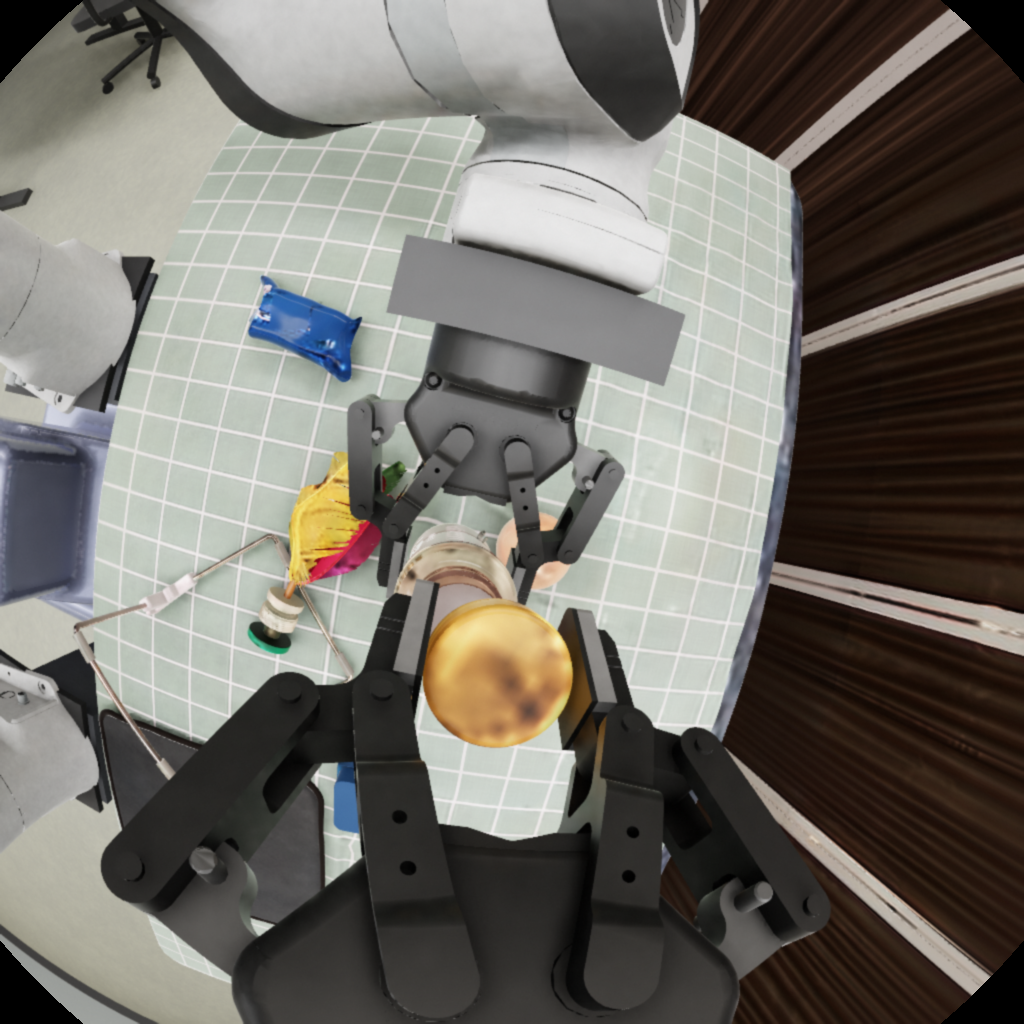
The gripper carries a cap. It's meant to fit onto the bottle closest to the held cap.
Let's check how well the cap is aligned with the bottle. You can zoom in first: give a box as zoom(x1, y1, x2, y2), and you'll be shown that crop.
zoom(350, 550, 630, 830)
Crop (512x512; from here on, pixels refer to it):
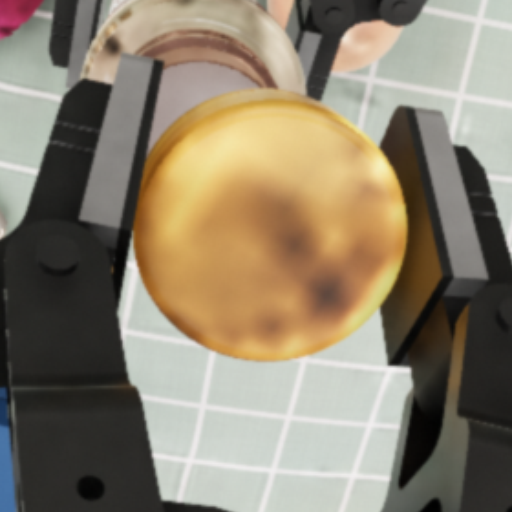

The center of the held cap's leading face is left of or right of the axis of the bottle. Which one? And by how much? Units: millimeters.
right, 8.6 mm

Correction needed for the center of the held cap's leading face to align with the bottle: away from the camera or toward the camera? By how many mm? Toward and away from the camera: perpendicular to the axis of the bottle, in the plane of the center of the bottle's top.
toward, 2.2 mm

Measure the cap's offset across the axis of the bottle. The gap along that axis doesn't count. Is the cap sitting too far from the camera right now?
Yes

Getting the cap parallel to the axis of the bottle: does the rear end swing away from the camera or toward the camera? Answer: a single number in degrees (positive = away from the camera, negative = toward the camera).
8

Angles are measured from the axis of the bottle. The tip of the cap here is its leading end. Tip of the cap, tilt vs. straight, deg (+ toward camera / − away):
-8°
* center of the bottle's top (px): (198, 146)
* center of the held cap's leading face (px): (260, 212)
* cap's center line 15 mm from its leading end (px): (272, 236)
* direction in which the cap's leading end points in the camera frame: [-0.15, 0.10, 0.98]
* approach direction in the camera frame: [-0.14, -0.04, 0.99]
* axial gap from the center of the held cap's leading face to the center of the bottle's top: 34.4 mm
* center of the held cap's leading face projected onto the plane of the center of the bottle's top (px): (243, 149)
